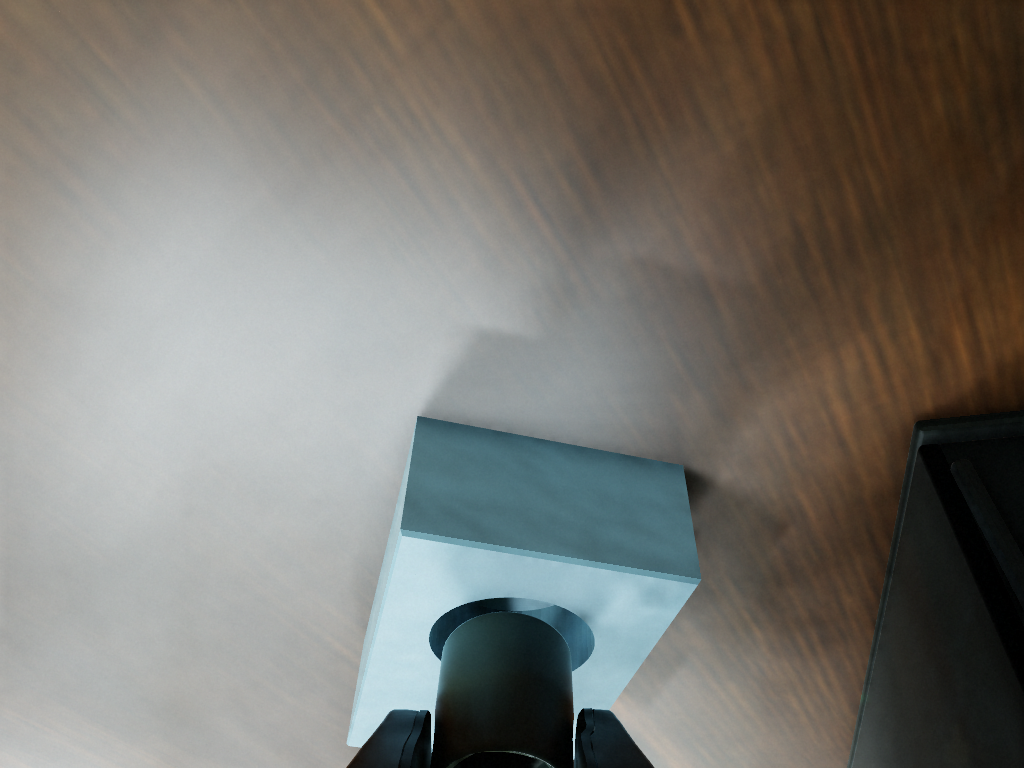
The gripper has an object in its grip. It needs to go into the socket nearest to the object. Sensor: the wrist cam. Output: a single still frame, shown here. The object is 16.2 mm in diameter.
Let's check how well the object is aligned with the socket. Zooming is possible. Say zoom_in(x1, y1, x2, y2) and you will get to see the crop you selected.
zoom_in(320, 428, 660, 768)
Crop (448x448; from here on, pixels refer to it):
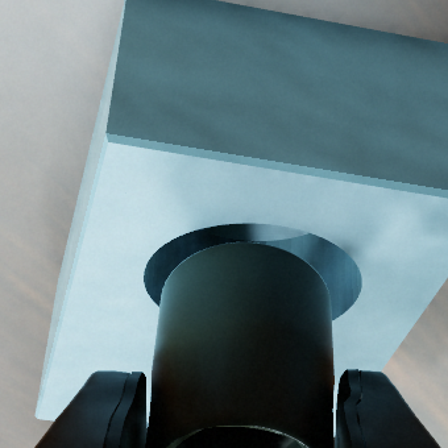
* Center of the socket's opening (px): (252, 283)

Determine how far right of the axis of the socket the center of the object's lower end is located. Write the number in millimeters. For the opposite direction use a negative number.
-1
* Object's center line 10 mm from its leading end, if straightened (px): (242, 406)
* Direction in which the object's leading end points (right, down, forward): [0.02, -0.47, 0.88]
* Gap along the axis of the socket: 3 mm
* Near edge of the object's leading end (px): (247, 237)

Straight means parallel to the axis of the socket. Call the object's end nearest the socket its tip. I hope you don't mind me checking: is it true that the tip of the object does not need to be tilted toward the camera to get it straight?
No

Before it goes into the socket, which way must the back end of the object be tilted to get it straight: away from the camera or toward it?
The back end must be tilted 15° away from the camera.
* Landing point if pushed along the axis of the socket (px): (246, 270)

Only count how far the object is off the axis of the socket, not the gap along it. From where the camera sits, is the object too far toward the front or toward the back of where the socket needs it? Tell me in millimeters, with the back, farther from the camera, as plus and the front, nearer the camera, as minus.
-2 mm

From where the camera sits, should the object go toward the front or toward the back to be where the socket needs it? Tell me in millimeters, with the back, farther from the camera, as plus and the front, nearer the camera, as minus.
+2 mm
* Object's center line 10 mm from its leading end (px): (242, 389)
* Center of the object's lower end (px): (245, 302)
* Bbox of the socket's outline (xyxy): [143, 223, 361, 336]
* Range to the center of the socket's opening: 11.4 cm
